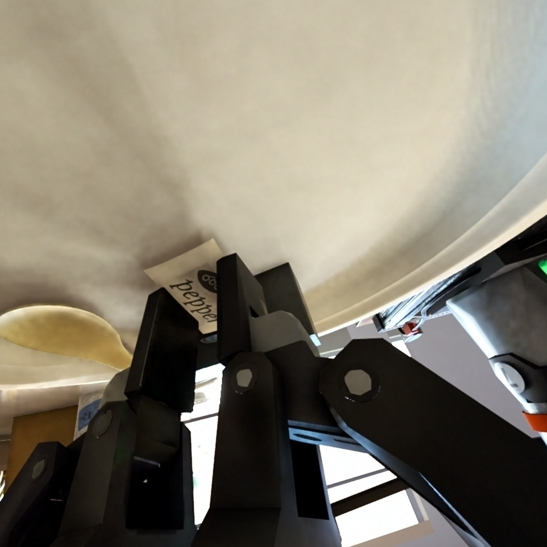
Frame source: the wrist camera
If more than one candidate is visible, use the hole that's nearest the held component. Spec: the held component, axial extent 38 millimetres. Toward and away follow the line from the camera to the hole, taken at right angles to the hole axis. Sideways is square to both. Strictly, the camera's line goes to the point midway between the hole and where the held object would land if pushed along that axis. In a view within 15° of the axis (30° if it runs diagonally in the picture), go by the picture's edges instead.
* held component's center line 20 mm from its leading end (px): [205, 293]
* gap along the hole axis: 8.1 mm
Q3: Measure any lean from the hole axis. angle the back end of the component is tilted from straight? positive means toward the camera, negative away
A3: -17°
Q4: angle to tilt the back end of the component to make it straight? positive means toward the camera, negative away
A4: +17°
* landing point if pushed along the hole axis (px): [238, 328]
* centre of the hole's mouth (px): [230, 333]
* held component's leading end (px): [231, 324]
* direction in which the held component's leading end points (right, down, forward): [0.44, 0.64, 0.63]
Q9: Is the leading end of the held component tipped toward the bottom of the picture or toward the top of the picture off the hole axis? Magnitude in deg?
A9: 17° down
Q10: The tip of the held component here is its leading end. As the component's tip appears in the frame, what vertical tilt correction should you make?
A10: Tip tilted up
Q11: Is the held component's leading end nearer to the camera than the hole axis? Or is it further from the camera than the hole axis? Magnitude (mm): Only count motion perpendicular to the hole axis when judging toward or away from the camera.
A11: 2.6 mm nearer
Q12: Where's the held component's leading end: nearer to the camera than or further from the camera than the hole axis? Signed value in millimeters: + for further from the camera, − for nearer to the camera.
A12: -2.6
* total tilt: 24°
